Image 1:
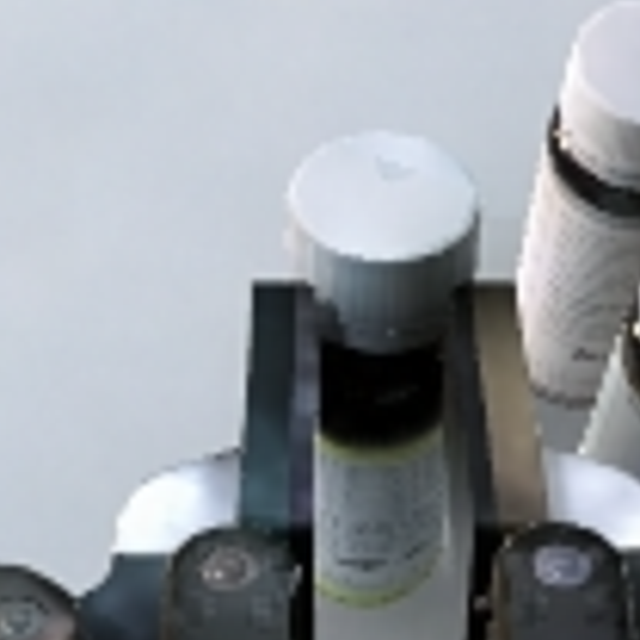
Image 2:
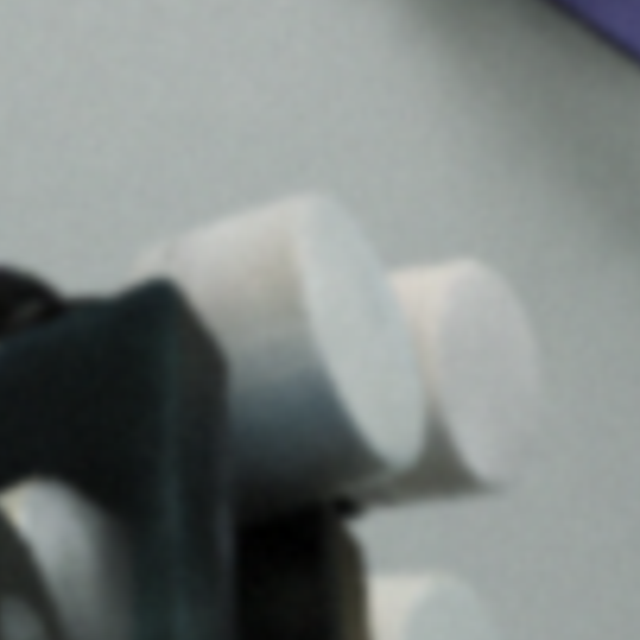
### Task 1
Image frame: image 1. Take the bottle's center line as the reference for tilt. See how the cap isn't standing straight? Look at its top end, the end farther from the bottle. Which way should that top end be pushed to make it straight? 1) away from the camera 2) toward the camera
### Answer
2
